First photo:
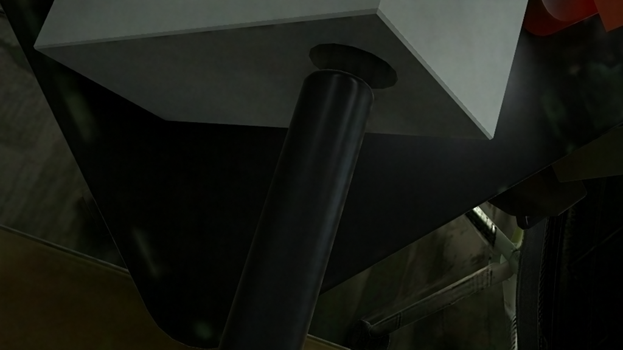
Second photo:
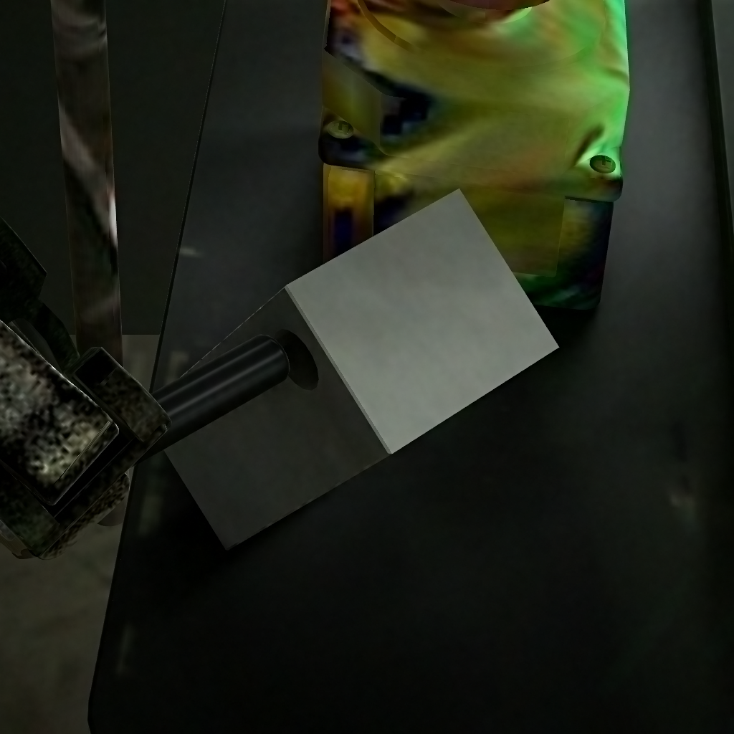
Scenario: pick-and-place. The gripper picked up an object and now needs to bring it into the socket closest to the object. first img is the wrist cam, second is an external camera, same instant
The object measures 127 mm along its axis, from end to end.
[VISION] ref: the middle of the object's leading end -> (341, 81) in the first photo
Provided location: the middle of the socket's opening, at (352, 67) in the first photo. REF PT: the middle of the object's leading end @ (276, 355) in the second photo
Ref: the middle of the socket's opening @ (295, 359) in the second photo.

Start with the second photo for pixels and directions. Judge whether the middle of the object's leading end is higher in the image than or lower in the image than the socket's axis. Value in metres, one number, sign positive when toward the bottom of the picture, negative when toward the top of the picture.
-0.0028
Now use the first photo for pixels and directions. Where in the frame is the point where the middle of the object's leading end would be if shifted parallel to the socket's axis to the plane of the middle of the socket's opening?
(349, 58)
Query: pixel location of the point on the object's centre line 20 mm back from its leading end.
(303, 210)
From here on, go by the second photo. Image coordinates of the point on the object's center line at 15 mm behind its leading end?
(219, 387)
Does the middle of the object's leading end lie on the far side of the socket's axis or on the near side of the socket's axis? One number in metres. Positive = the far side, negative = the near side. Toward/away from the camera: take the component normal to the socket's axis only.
-0.0010
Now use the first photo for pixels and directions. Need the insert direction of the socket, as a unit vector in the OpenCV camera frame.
[0.30, -0.93, 0.21]
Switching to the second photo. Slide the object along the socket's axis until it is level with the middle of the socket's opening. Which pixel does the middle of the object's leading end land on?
(290, 346)
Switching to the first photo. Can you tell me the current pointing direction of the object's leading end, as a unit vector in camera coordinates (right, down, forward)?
[0.28, -0.93, 0.24]
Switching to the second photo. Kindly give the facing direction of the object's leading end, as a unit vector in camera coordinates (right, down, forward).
[0.74, -0.43, 0.52]
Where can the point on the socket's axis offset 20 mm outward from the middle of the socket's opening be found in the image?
(219, 404)
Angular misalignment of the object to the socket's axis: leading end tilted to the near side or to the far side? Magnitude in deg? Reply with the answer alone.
2° to the far side
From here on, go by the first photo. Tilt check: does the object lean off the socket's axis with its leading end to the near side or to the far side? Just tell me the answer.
Far side
